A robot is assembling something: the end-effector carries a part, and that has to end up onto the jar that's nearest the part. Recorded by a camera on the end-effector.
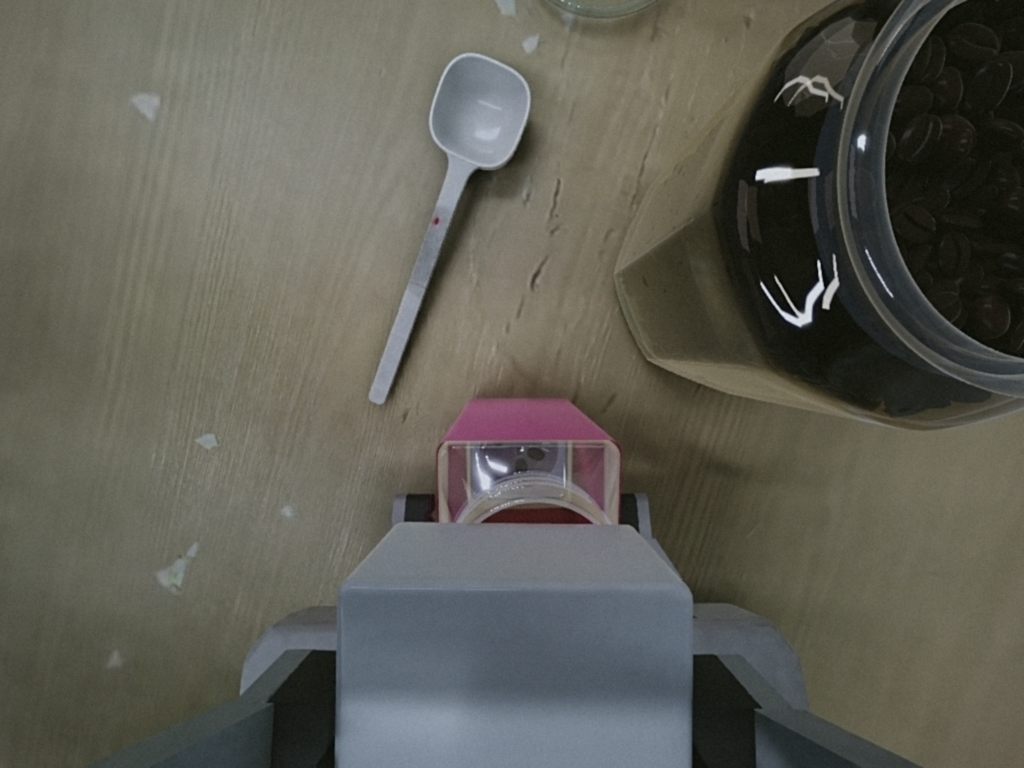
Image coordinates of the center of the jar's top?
(536,588)
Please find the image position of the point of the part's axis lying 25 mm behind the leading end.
(513,741)
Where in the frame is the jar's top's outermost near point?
(529,496)
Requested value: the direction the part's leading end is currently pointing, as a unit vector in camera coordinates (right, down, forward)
[0.00, 0.01, 1.00]
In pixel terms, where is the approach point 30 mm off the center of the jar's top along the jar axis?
(549,698)
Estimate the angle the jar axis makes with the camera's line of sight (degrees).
32°
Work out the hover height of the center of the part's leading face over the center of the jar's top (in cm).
0.3 cm
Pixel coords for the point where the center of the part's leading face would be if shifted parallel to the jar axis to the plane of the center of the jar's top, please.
(512,635)
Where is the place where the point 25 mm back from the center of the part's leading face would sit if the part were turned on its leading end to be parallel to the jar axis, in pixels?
(515,756)
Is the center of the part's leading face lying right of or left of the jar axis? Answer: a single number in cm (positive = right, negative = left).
-0.6
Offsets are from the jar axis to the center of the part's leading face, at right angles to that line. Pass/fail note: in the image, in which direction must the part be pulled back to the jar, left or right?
Right
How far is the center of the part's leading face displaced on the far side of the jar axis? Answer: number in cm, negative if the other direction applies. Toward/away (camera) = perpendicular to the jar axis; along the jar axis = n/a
1.1
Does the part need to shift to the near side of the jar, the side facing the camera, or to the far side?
near
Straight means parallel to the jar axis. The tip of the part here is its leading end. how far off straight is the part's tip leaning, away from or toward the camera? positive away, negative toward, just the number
+6°
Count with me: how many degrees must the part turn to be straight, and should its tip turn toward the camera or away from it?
6 degrees, toward the camera.
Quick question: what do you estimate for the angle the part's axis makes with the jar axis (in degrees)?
6°
